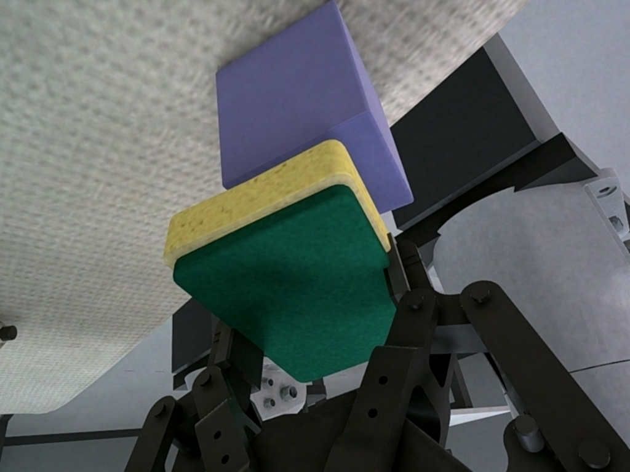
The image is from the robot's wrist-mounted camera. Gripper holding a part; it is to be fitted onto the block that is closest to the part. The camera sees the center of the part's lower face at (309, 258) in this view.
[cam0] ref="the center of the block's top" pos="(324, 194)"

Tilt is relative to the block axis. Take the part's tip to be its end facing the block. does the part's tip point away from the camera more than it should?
yes

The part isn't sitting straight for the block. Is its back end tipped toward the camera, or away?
Toward

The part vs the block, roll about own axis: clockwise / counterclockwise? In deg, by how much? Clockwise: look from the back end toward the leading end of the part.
1.3° clockwise

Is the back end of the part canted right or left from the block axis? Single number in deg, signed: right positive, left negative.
-0.8

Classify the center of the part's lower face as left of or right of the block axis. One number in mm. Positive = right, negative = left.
-12.3

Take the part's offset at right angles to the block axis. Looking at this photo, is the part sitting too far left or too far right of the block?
It's sitting too far left.

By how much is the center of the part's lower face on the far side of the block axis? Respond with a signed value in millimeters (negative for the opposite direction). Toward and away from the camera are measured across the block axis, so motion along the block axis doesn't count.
4.7

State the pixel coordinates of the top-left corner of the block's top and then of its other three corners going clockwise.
(214, 184), (371, 111), (415, 202), (294, 248)

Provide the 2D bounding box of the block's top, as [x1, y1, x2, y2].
[214, 111, 415, 248]

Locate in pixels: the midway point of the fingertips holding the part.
(316, 283)

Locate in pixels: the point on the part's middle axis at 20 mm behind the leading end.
(315, 294)

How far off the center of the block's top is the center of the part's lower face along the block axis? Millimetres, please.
29.6 mm

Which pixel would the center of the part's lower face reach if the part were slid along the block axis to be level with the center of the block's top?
(300, 204)

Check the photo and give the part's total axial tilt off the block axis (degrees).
15.1
